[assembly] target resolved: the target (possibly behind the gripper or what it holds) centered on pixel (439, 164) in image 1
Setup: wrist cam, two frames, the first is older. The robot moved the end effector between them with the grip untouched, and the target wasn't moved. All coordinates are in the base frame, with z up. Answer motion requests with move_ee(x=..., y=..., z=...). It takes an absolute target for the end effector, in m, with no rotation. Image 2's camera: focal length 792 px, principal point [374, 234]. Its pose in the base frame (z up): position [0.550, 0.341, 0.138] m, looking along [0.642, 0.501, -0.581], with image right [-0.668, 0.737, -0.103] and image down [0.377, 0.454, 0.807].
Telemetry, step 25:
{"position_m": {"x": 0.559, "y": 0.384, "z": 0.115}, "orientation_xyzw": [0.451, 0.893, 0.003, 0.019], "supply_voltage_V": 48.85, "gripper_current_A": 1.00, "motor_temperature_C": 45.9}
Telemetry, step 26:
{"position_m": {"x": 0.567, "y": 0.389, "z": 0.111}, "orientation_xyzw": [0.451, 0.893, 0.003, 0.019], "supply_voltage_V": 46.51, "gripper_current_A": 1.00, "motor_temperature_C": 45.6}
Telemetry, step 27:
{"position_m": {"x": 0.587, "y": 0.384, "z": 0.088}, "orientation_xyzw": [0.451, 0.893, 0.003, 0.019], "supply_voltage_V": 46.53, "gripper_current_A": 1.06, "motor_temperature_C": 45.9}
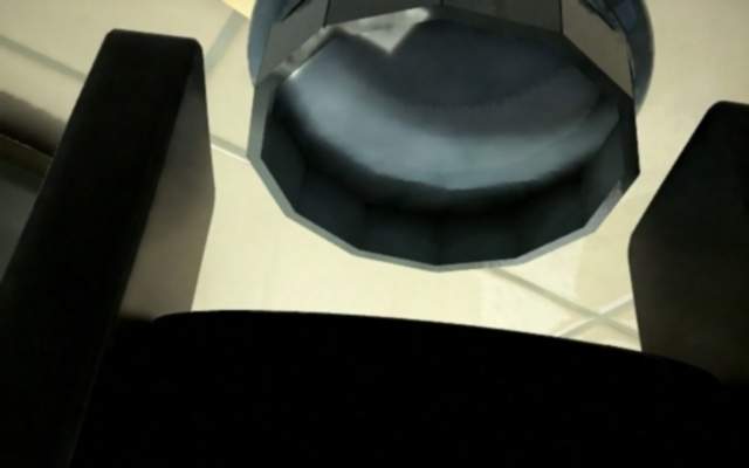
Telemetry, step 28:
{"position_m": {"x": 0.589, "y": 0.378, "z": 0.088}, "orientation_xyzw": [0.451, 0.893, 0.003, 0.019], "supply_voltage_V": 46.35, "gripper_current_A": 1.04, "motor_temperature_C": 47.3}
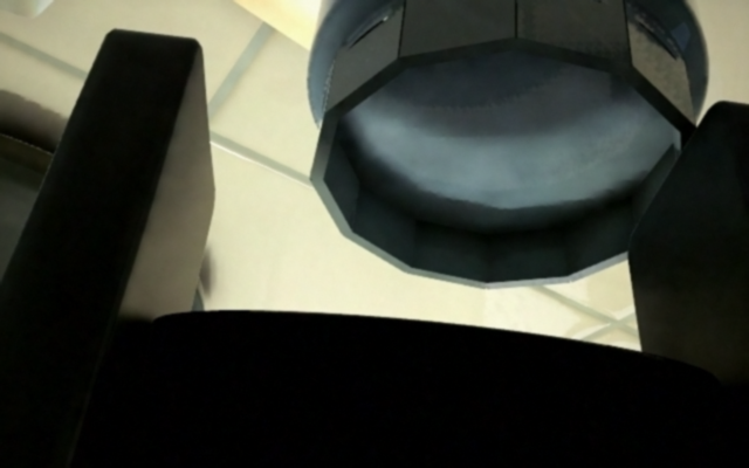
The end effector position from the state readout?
{"x": 0.589, "y": 0.378, "z": 0.088}
